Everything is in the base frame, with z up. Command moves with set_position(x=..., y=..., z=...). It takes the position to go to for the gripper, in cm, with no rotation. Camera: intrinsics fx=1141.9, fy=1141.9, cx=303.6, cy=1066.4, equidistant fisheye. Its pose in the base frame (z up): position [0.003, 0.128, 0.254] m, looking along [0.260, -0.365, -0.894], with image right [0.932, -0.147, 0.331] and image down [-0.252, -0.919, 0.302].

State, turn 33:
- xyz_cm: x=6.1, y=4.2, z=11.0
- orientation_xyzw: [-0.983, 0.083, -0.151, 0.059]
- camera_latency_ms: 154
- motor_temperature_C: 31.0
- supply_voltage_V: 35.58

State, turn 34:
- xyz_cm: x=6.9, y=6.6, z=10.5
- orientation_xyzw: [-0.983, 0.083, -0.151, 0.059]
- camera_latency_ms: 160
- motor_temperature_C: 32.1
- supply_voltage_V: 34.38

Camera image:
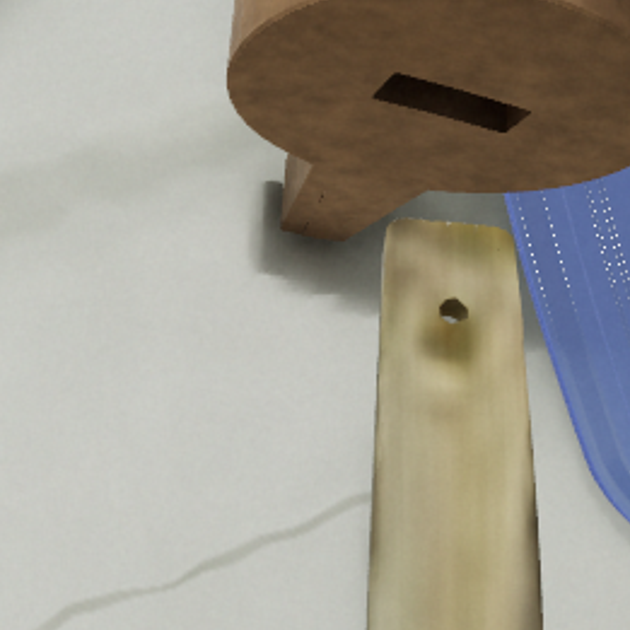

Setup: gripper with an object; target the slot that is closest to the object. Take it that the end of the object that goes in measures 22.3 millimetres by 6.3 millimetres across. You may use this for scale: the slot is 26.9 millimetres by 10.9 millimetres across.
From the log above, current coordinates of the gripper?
x=6.9, y=6.6, z=10.5

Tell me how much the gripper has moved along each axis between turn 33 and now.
x=0.8, y=2.4, z=-0.5

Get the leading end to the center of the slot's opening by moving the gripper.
set_position(x=7.7, y=9.5, z=10.0)
